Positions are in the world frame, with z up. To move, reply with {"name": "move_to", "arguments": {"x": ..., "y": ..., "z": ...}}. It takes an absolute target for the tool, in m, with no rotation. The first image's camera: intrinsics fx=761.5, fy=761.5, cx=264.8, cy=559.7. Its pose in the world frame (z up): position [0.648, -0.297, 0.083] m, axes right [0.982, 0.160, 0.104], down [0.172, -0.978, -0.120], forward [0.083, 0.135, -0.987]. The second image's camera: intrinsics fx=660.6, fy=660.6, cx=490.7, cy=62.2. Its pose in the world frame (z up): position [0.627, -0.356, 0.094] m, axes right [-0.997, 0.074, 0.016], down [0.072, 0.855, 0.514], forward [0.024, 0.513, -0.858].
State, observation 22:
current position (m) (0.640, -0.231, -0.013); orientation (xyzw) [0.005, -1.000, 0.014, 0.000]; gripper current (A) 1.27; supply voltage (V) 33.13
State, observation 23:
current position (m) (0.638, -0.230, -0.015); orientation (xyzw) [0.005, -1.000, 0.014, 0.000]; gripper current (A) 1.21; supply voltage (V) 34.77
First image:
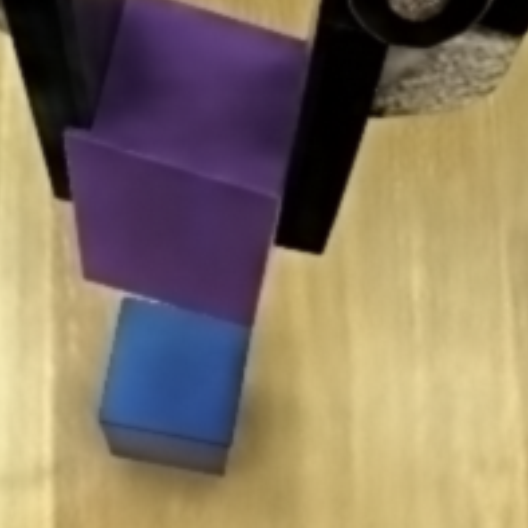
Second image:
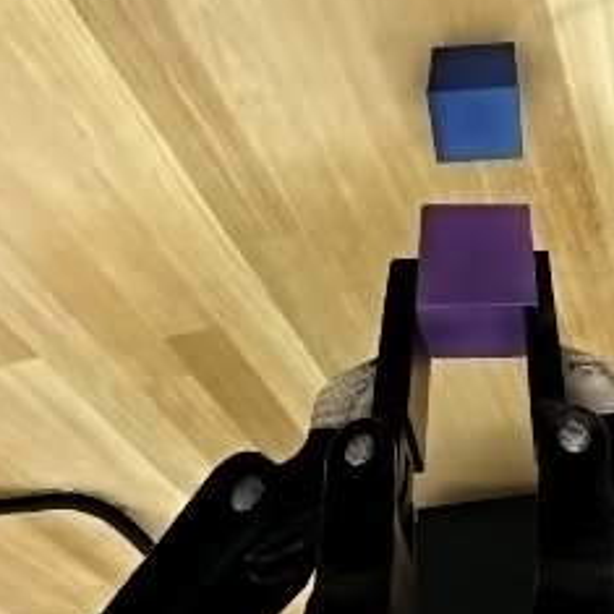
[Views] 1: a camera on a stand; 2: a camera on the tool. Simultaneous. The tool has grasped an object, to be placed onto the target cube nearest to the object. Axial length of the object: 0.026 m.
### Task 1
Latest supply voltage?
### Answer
34.77 V
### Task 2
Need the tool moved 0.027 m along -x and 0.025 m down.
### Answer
{"name": "move_to", "arguments": {"x": 0.611, "y": -0.230, "z": -0.040}}
